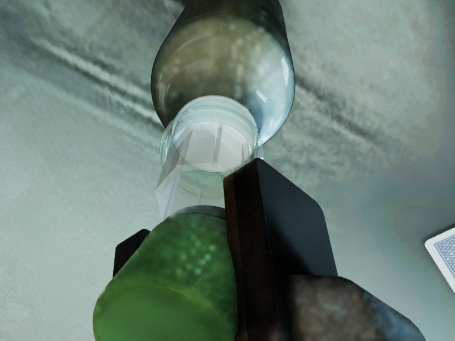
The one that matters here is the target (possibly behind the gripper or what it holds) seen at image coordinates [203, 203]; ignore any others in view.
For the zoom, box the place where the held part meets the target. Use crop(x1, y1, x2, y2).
crop(30, 61, 310, 341)
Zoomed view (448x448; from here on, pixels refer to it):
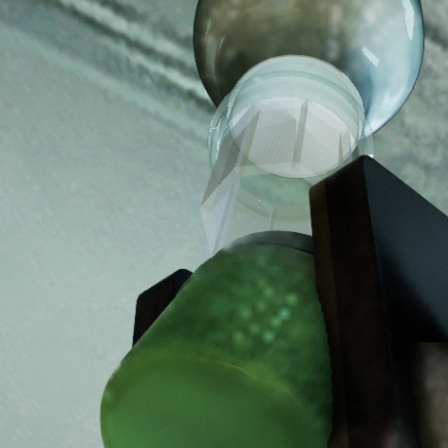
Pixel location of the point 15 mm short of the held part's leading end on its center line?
(246, 406)
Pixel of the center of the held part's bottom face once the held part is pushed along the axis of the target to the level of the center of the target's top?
(303, 250)
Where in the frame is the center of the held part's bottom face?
(294, 323)
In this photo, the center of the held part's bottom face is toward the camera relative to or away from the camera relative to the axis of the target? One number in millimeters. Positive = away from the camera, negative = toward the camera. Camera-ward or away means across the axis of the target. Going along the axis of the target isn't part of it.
3.0
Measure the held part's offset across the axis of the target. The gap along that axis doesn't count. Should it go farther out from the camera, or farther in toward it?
Farther in toward the camera, 3.0 mm.
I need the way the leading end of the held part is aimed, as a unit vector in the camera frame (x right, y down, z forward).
[0.30, -0.39, 0.87]
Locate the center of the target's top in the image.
(276, 228)
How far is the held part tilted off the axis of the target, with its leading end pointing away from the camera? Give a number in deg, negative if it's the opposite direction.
4
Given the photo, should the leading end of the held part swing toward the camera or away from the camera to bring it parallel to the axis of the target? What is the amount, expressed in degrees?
Toward, 4°
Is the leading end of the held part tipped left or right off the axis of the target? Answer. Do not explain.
Right
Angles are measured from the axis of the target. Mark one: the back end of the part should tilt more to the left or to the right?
right
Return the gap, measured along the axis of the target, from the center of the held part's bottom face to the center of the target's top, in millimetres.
14.8 mm
